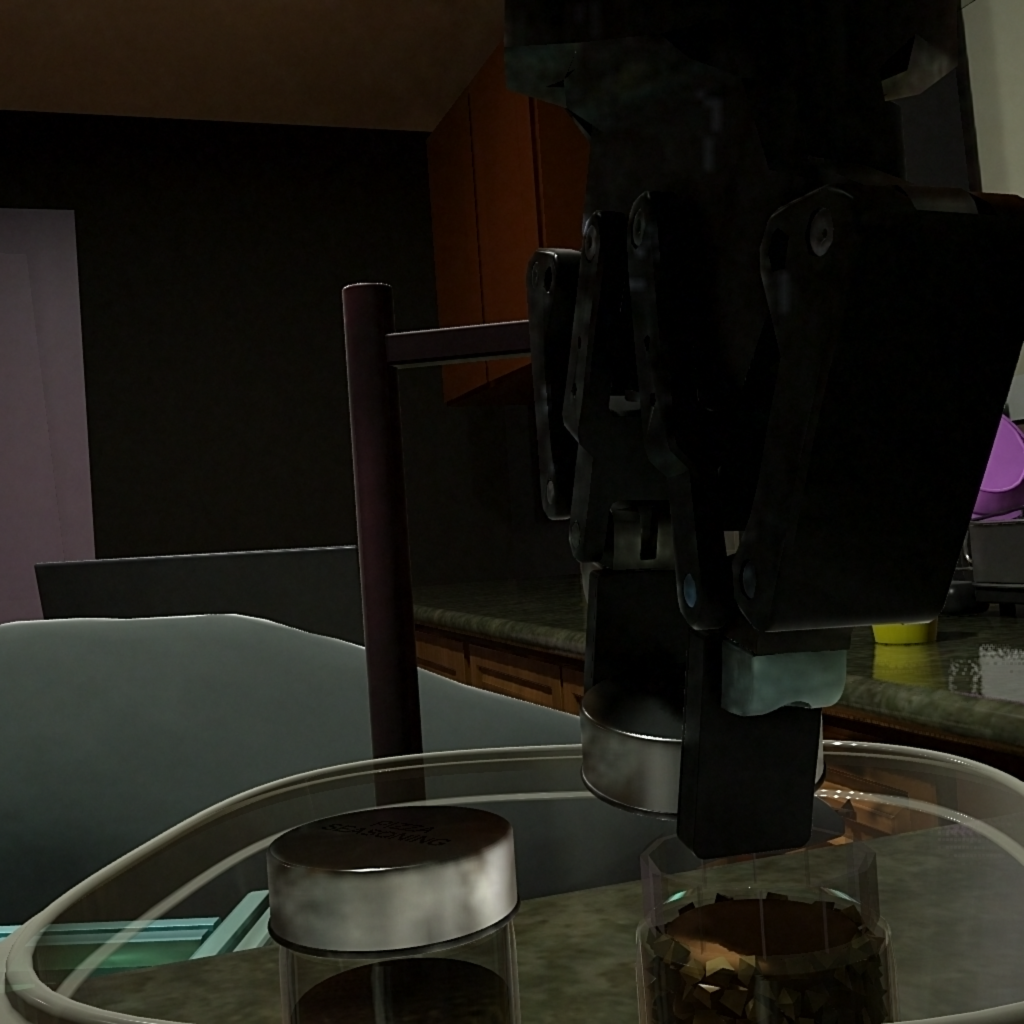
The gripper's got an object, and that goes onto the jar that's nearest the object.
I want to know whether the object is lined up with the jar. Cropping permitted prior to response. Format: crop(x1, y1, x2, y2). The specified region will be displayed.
crop(504, 504, 1024, 1024)
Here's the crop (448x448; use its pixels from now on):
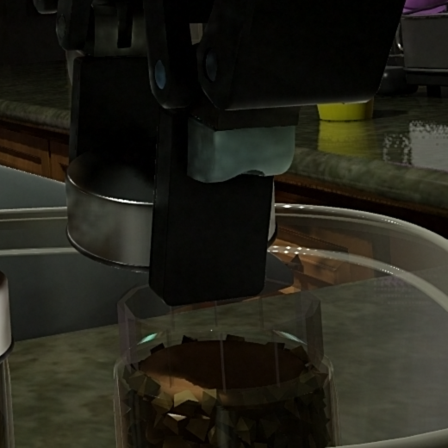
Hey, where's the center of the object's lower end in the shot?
(170, 230)
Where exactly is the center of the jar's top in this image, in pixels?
(216, 300)
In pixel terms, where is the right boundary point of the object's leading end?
(277, 228)
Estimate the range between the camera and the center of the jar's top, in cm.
20.2 cm
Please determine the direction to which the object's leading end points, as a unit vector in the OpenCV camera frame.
[0.08, 0.98, 0.18]
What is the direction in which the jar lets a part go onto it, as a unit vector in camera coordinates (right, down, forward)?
[0.07, 1.00, -0.01]
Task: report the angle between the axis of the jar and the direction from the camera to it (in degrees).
74°
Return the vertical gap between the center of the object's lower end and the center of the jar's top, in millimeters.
8.7 mm
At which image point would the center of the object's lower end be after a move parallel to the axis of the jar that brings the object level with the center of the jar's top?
(173, 270)
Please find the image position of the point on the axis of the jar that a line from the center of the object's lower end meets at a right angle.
(213, 254)
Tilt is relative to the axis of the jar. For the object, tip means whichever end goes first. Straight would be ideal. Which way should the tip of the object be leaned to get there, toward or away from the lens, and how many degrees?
Toward the lens, 11°
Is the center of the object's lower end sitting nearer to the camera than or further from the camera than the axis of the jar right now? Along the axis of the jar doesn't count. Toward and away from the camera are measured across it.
further
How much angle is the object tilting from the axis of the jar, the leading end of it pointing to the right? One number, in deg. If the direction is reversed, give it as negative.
-1
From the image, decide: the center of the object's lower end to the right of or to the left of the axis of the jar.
left
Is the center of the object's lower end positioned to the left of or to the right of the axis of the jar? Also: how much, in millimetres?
left, 8.2 mm
